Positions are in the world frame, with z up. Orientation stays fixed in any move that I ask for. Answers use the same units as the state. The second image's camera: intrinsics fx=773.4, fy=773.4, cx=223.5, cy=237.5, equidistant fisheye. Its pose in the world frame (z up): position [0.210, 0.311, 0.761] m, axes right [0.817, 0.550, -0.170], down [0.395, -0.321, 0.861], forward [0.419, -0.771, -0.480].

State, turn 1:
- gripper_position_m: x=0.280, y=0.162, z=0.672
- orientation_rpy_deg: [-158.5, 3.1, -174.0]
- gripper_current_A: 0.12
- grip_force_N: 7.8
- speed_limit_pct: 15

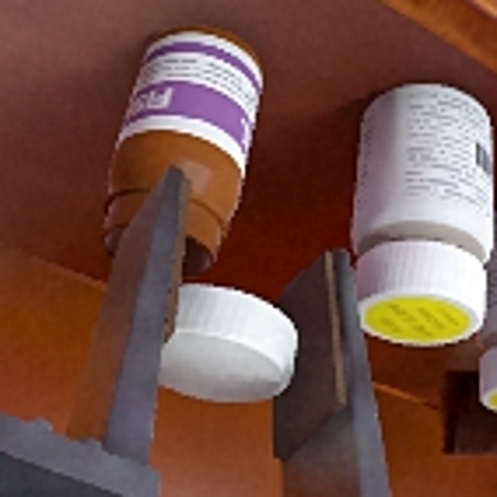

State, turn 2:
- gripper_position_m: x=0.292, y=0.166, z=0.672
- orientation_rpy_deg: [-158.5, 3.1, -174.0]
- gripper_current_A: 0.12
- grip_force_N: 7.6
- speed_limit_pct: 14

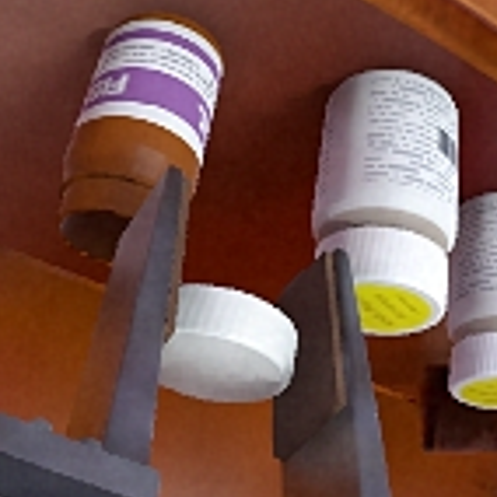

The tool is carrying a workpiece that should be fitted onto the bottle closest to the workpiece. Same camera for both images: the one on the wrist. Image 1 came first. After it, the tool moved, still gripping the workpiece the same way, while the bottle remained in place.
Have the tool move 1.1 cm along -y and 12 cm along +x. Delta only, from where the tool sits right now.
x=0.120, y=-0.011, z=0.000
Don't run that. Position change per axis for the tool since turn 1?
x=0.012, y=0.004, z=0.000
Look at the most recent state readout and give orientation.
[-158.5, 3.1, -174.0]
